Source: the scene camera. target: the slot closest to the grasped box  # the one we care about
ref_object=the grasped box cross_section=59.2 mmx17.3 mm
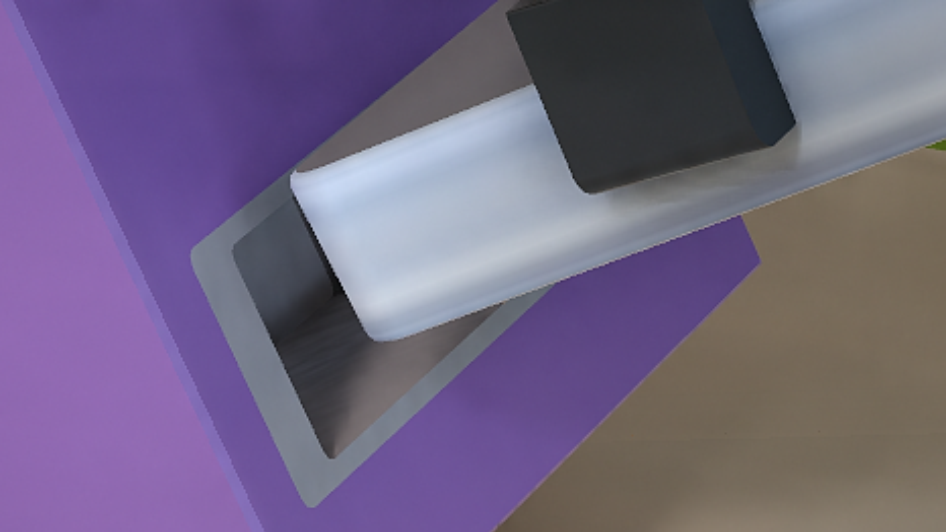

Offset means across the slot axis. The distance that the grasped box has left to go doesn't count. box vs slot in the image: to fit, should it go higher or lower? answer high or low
low
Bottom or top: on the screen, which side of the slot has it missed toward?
top
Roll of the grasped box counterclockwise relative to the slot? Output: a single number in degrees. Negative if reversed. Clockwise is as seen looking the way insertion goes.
0
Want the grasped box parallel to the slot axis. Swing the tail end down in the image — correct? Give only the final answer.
Yes
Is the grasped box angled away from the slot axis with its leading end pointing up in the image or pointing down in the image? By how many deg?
Down, 3 degrees
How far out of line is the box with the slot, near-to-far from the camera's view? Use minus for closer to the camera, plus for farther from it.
-5 mm
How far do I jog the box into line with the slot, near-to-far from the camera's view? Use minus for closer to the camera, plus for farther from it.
+5 mm
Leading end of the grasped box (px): (443, 156)
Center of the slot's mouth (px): (428, 227)
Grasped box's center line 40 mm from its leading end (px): (791, 21)
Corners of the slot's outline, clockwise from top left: (228, 248), (519, 11), (608, 207), (329, 463)
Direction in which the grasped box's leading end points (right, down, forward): [-0.77, 0.28, 0.58]
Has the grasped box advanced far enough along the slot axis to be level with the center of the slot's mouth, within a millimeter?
No
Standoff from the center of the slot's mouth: 7 mm
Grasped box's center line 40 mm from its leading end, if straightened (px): (800, 39)
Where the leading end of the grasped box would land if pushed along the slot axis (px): (382, 176)
